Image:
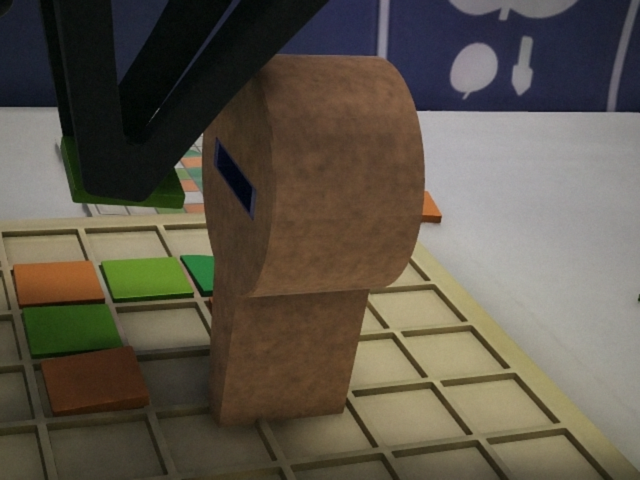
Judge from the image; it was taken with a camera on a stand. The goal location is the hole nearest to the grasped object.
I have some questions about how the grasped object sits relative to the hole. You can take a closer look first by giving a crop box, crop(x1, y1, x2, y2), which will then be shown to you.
crop(10, 10, 280, 280)
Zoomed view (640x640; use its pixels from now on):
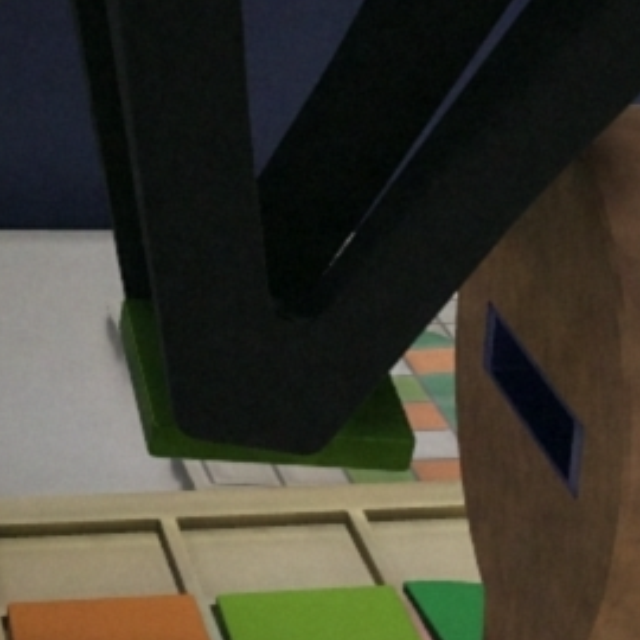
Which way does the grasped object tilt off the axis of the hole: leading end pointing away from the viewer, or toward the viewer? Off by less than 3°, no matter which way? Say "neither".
neither
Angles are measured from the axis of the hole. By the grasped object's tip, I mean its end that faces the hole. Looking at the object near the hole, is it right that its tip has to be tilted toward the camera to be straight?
Yes
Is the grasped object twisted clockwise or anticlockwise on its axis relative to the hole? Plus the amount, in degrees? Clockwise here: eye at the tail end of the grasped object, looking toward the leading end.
clockwise, 7°
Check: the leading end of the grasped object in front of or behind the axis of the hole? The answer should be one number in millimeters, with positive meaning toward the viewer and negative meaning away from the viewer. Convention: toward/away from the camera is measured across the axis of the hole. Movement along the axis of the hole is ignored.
-2.8
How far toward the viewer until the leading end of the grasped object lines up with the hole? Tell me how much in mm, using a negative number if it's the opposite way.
2.8
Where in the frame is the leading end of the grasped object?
(388, 391)
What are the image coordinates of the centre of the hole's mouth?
(530, 395)
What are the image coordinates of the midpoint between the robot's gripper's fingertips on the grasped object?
(220, 394)
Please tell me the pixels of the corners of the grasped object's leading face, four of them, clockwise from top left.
(368, 315), (418, 441), (410, 473), (361, 346)
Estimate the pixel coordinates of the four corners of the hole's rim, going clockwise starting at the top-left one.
(495, 314), (574, 422), (568, 482), (490, 371)
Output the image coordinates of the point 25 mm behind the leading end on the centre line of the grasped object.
(146, 371)
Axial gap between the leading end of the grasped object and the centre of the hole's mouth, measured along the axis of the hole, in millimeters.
14.5 mm
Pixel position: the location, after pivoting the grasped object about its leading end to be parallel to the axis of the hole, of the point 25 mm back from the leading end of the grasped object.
(145, 398)
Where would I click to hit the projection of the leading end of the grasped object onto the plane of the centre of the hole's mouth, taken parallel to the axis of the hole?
(522, 388)
